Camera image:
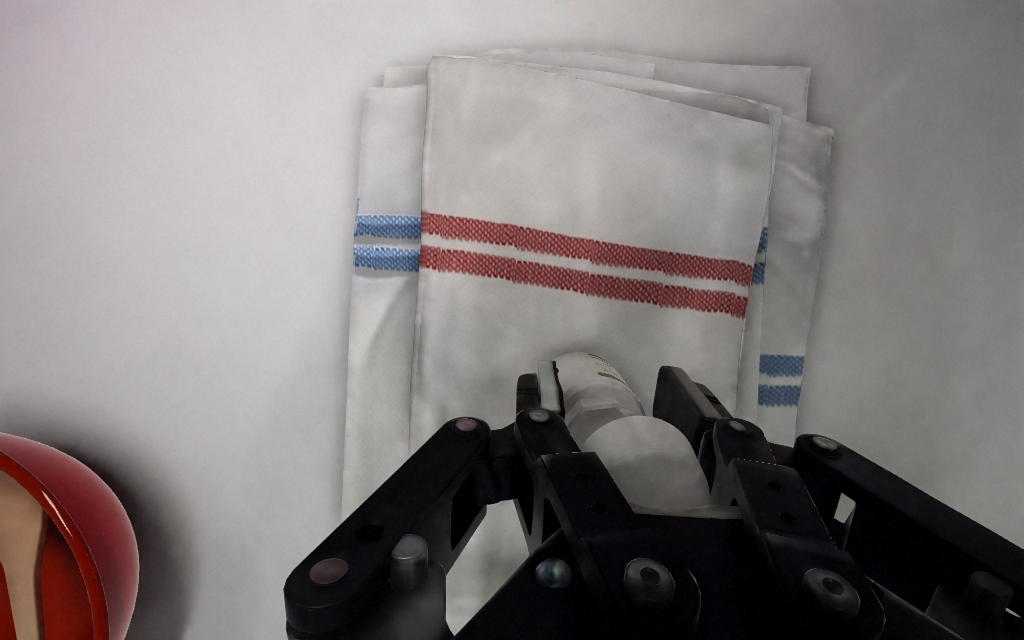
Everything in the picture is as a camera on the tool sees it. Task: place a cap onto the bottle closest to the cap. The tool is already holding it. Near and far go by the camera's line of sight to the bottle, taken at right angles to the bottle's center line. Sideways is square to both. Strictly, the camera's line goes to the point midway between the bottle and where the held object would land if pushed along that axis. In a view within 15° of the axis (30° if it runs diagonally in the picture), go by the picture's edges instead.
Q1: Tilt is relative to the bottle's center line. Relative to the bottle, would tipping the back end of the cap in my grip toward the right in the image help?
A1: Yes

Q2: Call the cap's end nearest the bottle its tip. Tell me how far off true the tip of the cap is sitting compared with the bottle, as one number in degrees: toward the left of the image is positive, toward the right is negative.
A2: -3.5°

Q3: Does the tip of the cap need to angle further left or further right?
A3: Further left

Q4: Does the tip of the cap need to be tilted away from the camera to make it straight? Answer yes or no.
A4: yes

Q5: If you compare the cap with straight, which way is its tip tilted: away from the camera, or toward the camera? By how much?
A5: Toward the camera, 6.1 degrees

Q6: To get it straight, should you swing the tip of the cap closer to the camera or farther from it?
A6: farther

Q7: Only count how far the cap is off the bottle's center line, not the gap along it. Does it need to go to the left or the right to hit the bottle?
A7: left

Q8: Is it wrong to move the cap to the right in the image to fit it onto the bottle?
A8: Yes

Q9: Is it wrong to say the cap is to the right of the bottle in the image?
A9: No
